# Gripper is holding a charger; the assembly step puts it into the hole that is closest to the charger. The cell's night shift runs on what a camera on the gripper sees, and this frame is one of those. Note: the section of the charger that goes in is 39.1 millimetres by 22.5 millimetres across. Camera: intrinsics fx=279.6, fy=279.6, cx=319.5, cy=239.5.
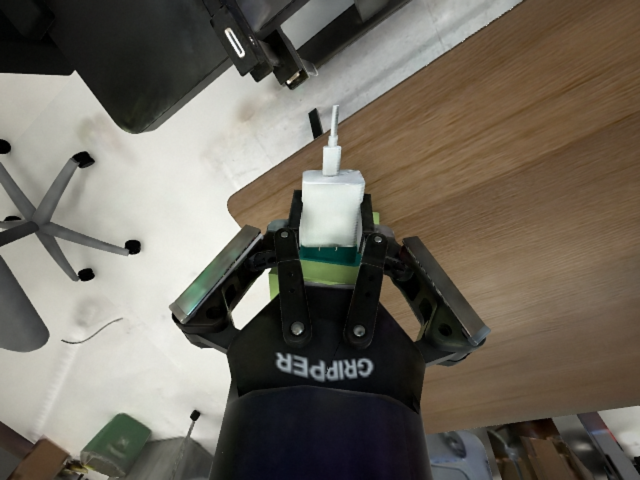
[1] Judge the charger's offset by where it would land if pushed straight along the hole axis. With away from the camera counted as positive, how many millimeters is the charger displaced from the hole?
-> 2.5 mm
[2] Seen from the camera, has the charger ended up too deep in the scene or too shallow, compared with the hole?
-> Too deep
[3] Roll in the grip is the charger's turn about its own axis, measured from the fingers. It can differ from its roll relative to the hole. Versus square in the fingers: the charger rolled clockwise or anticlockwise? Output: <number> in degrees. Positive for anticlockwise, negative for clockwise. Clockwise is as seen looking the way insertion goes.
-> +8
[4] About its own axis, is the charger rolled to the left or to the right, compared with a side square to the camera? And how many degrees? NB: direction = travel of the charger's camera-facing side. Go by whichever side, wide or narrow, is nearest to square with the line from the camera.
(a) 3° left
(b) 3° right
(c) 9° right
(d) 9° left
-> c
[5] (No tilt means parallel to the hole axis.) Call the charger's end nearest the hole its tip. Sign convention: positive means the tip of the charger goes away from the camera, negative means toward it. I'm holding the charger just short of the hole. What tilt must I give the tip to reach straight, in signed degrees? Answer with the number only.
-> -5
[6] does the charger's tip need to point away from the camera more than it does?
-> no
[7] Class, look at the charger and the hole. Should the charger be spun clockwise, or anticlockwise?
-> clockwise
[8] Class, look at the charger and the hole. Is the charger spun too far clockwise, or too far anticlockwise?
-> anticlockwise
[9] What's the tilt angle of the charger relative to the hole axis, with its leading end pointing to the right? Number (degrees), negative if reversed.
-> -1
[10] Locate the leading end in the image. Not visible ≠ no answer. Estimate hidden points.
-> [327, 248]
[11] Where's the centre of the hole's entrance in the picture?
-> [327, 251]
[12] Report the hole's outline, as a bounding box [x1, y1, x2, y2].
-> [294, 239, 357, 264]
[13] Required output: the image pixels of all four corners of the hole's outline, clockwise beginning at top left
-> [303, 239], [357, 245], [354, 264], [294, 257]
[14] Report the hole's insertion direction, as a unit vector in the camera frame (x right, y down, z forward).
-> [-0.02, 0.88, 0.48]
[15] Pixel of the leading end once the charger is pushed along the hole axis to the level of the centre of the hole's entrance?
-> [327, 249]
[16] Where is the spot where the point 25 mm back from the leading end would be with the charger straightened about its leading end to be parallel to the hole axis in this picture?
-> [328, 217]
